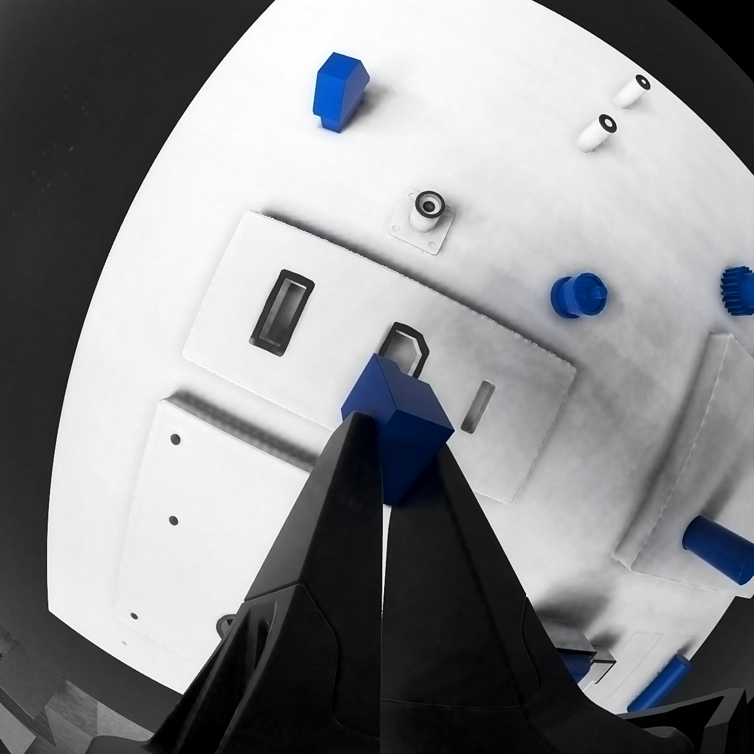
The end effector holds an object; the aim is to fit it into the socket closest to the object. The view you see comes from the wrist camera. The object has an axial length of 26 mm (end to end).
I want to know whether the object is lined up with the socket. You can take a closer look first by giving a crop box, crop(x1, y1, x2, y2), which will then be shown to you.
crop(280, 280, 480, 480)
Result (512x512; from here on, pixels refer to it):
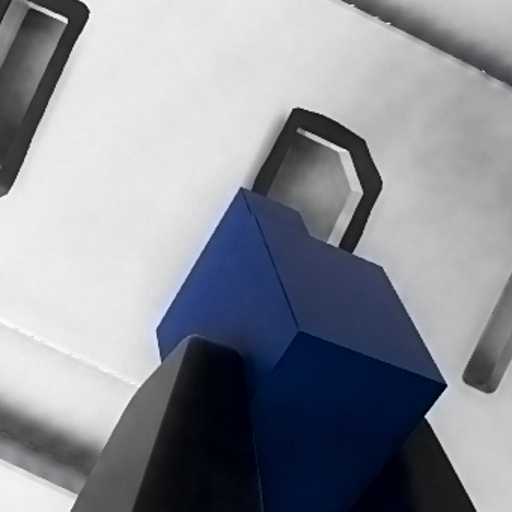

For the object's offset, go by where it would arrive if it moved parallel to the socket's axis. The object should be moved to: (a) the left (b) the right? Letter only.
b

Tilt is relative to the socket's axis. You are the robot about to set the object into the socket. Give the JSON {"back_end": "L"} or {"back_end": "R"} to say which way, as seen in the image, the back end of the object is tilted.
{"back_end": "R"}

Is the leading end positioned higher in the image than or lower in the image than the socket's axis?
Lower

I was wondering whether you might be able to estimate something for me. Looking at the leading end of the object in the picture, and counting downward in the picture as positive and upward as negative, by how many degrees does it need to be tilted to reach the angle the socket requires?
+25°
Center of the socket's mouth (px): (303, 219)
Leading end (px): (235, 276)
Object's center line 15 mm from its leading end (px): (267, 377)
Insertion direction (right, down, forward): [-0.03, -0.09, 1.00]
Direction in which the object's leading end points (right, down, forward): [-0.18, -0.50, 0.85]

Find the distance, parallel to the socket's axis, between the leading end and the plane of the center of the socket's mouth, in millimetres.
Hard to tell when looking along the axis: probably 11 to 23 mm. A side view would settle it.
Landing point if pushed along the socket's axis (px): (232, 254)
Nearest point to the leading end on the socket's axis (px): (324, 234)
